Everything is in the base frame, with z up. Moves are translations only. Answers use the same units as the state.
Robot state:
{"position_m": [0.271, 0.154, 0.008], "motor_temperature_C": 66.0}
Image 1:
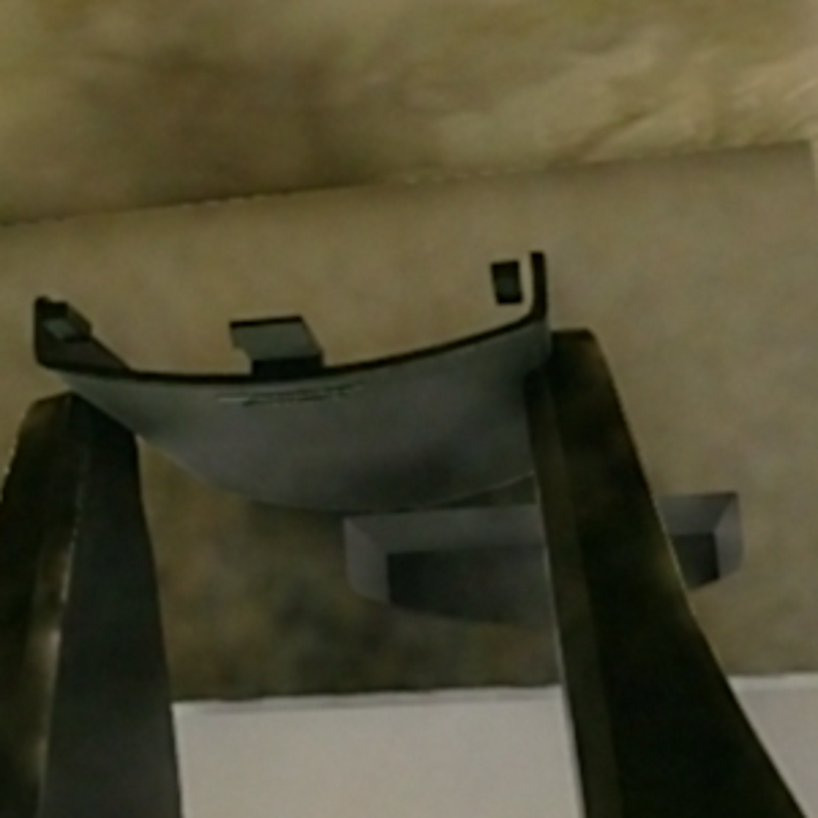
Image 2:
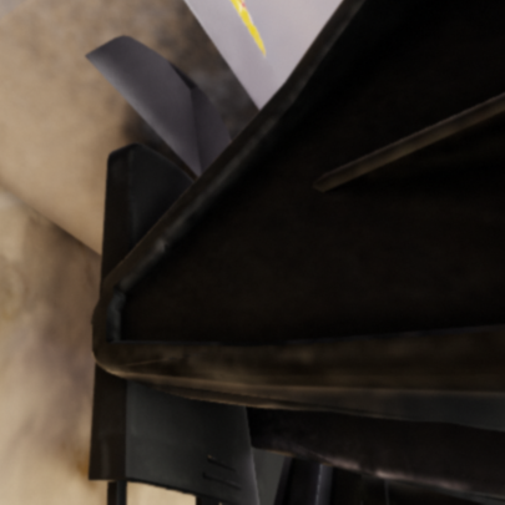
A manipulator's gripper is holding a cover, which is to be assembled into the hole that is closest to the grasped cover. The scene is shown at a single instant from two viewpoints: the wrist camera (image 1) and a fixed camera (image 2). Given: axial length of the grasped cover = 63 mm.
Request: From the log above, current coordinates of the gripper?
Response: [0.271, 0.154, 0.008]
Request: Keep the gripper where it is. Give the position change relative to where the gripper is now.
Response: [0.000, 0.000, 0.000]
